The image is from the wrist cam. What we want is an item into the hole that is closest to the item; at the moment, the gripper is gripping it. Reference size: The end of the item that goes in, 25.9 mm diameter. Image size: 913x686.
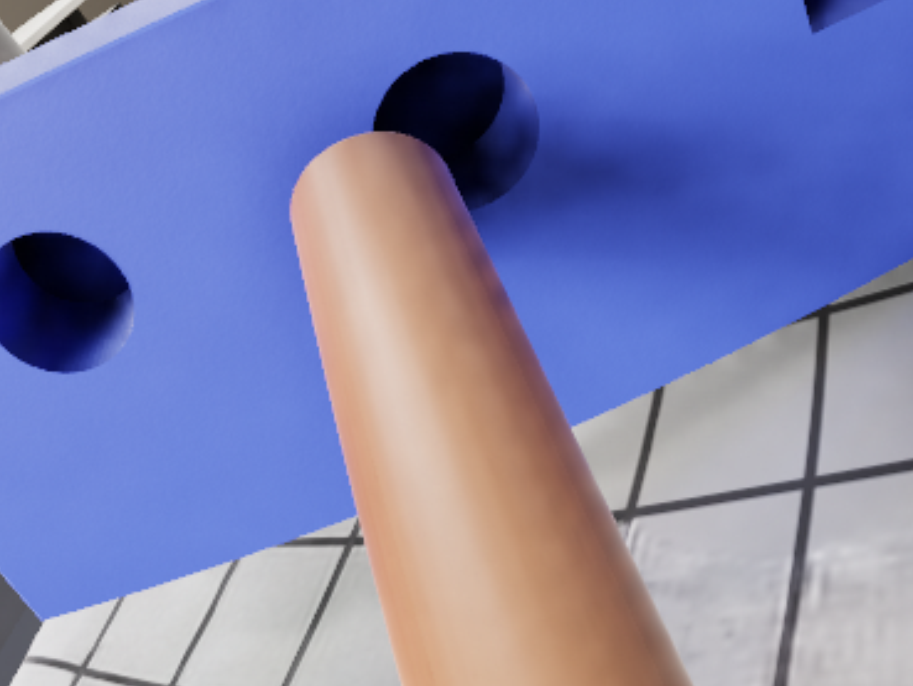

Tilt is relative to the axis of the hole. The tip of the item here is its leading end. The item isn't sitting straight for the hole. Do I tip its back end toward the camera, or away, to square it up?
Toward
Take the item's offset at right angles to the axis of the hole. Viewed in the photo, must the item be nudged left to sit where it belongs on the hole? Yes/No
No
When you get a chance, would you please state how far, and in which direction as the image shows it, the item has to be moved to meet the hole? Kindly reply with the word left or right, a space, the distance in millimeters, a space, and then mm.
right 16.7 mm
